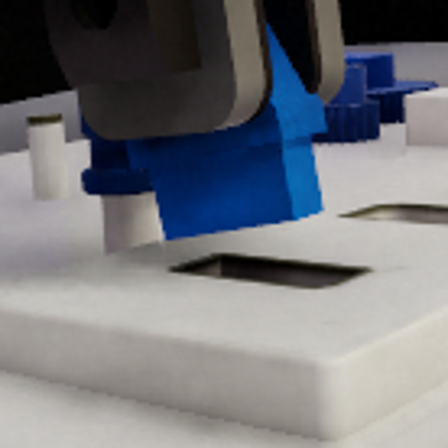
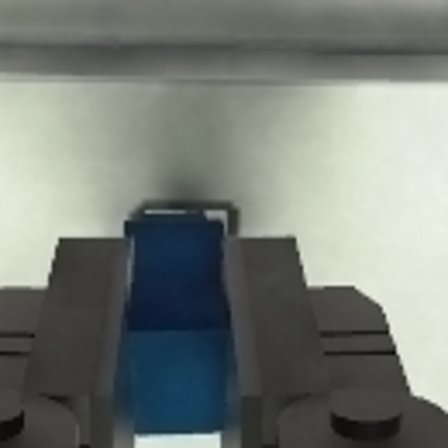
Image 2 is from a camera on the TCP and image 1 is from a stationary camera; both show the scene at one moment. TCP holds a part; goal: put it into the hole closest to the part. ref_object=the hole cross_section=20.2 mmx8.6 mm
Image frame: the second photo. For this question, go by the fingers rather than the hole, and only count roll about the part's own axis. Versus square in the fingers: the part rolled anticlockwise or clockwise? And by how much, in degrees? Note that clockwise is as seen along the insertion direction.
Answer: Anticlockwise, 4°
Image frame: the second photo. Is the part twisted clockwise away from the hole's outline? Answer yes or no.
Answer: No
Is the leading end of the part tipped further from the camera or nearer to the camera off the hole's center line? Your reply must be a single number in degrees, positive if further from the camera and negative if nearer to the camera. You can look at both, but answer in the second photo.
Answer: 10
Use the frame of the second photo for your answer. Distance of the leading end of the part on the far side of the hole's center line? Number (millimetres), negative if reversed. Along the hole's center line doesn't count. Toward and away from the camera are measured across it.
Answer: -2.7
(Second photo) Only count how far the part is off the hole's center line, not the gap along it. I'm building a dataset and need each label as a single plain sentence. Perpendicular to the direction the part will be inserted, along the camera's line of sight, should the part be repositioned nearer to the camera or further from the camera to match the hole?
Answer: It should be repositioned further from the camera.
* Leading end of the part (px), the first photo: [243, 226]
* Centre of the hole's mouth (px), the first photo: [267, 269]
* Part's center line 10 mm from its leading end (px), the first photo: [225, 139]
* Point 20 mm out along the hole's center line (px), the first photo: [257, 91]
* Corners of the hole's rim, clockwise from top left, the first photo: [173, 269], [220, 254], [364, 269], [321, 286]
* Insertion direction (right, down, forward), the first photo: [0.07, 0.98, 0.17]
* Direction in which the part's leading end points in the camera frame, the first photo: [0.20, 0.98, 0.05]
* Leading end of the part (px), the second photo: [180, 296]
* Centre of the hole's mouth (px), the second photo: [183, 299]
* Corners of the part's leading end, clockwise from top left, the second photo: [141, 213], [205, 208], [218, 377], [155, 382]
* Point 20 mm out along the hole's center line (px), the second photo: [186, 395]
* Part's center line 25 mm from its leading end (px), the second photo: [183, 378]
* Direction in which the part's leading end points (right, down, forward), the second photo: [0.01, -0.10, 0.99]
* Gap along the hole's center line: 4.8 mm
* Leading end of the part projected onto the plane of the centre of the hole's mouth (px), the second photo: [179, 275]
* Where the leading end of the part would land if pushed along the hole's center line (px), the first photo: [245, 268]
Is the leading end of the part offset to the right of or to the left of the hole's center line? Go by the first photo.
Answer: Left
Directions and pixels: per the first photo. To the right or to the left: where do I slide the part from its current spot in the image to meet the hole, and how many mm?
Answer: To the right, 2.4 mm
